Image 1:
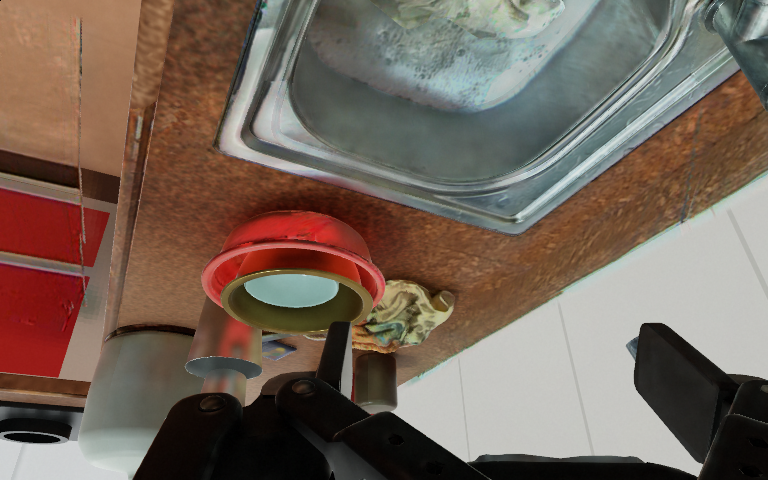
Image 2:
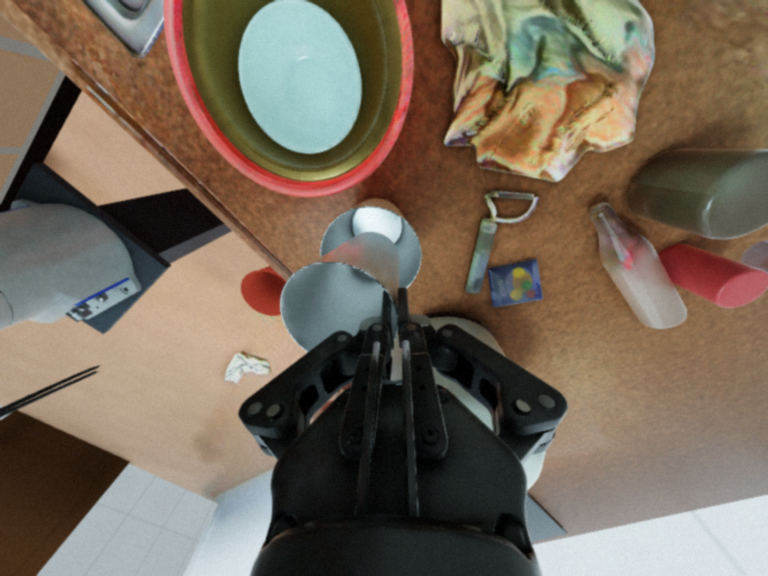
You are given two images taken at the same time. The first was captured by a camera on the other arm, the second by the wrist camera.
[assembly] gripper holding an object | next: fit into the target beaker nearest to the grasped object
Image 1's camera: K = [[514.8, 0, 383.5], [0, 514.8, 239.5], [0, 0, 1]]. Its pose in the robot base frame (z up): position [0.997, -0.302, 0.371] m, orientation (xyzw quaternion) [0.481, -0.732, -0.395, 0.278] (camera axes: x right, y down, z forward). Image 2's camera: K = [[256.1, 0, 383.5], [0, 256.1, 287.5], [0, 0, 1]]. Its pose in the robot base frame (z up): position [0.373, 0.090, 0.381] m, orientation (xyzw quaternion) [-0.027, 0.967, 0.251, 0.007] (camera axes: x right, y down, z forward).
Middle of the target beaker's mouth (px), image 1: (224, 369)
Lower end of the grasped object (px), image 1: (227, 376)
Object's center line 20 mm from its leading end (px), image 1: (224, 389)
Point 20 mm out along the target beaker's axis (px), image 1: (222, 382)
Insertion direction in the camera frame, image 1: [-0.03, -0.85, 0.53]
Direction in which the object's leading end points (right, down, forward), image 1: [-0.01, -0.77, 0.64]
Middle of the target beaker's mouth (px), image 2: (370, 258)
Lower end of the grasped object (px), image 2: (372, 258)
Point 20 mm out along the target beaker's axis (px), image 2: (369, 265)
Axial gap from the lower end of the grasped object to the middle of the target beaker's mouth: 10.3 mm
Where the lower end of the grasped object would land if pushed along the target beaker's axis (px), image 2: (373, 254)
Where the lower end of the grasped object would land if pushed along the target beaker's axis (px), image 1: (227, 369)
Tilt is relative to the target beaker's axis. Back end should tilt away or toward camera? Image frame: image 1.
away
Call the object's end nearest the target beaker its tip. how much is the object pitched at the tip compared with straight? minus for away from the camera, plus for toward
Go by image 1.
-7°
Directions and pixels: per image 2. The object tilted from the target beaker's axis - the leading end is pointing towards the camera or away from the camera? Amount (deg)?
Away, 1 deg
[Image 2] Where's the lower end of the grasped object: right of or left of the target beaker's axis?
Right
